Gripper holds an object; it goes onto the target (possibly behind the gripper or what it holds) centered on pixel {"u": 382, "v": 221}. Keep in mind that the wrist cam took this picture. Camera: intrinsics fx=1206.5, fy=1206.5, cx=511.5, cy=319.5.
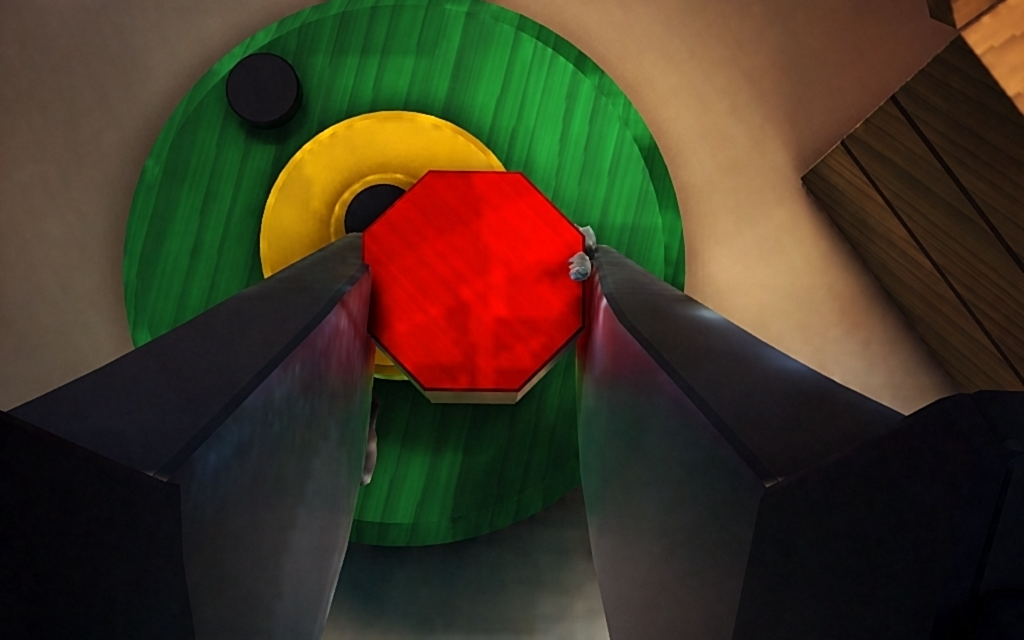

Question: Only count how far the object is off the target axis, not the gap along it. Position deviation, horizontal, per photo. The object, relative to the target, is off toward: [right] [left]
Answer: Right
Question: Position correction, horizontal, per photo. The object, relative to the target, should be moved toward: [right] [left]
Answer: Left
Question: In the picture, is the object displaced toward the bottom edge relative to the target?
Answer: Yes
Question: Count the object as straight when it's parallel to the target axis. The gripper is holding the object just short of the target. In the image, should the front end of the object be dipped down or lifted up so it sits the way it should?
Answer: up
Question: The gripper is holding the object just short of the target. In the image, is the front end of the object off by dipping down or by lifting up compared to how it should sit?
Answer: down
